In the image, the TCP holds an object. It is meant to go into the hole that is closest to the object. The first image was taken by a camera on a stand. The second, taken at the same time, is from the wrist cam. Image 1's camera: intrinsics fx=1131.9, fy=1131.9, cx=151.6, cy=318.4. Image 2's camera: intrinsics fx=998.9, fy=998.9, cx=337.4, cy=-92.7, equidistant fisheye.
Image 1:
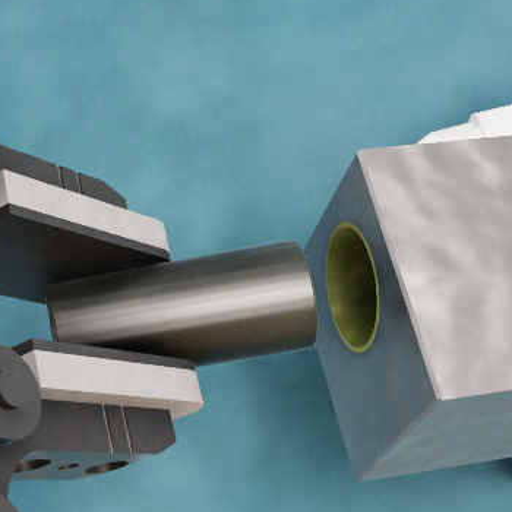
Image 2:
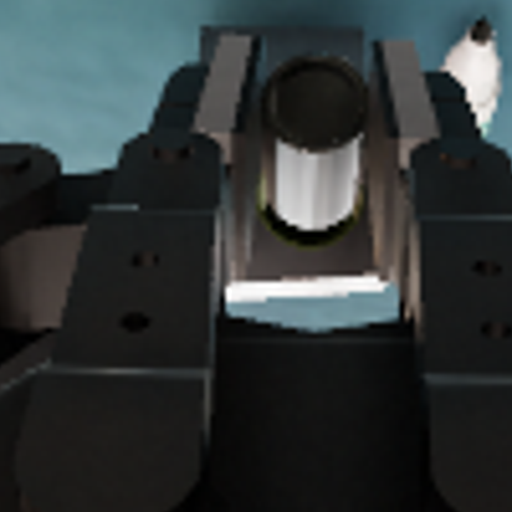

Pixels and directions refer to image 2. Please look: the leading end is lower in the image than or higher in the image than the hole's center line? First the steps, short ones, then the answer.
Leading end at x=312, y=183, hole at x=310, y=195
Gap along the axis ≈ 7.8 mm
Pushed straight in, it lands at x=311, y=191
Its miss has a component of 4.5 px up in the image
Scale that way ≈ 5.17 px/mm
Offset = 4.5 / 5.17 = 0.9 mm
=> higher
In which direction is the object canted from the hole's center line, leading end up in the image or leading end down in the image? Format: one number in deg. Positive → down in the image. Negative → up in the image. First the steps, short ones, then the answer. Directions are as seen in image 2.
Leading end at x=312, y=183
30 mm back along its center line: x=314, y=124
If it were straight, that would be at x=315, y=147
The difference has a component of 23.6 px up in the image
At about 6.31 px/mm, that's 23.6 / 6.31 = 3.7 mm
Its tail end leans asin(3.7 / 30) = 7° that way, so its leading end points down in the image
=> 7
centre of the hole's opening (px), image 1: x=351, y=287
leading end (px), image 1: x=302, y=294
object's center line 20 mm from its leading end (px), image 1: x=176, y=315
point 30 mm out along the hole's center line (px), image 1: x=166, y=310
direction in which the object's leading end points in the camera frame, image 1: [0.98, -0.17, 0.10]
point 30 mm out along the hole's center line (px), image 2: x=313, y=163
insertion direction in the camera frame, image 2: [-0.04, 0.45, 0.89]
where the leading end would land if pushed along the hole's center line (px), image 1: x=348, y=288
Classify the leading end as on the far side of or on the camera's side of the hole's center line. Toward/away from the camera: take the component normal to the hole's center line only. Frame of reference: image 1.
far side
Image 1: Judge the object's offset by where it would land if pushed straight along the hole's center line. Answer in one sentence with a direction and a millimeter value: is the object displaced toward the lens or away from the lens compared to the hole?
It is displaced 0.9 mm away from the lens.
